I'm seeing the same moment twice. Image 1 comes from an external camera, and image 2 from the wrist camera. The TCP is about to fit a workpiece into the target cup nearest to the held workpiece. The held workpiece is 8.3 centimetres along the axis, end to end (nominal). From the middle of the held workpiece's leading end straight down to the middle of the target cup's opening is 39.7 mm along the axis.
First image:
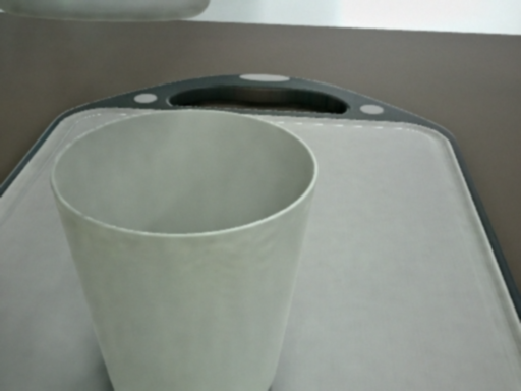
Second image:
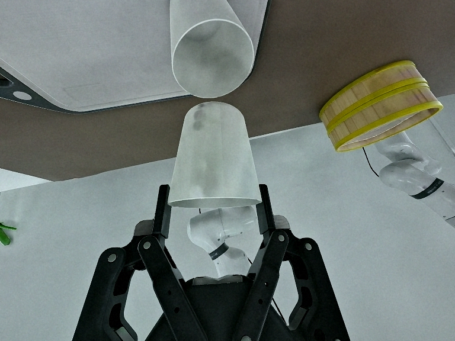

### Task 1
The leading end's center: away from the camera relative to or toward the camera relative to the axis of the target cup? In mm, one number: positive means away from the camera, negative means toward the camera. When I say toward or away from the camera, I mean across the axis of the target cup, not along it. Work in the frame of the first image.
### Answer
+14.4
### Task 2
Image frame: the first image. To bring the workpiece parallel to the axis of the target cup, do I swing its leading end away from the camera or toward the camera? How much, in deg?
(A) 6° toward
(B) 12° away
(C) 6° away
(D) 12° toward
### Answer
B
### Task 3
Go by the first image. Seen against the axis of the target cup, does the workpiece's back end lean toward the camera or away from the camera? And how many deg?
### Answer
away, 12°
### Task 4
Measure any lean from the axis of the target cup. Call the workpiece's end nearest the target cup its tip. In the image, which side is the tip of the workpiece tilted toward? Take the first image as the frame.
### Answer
Left
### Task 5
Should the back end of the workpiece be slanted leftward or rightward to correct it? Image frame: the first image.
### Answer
It should be slanted leftward.
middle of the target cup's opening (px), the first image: (186, 163)
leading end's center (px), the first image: (103, 15)
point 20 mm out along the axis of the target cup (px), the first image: (183, 99)
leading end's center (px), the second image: (214, 119)
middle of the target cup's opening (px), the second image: (214, 67)
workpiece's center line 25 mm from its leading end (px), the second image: (215, 142)
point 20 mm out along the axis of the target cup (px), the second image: (219, 84)
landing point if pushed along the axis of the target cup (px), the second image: (206, 87)
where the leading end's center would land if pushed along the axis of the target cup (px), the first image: (118, 145)
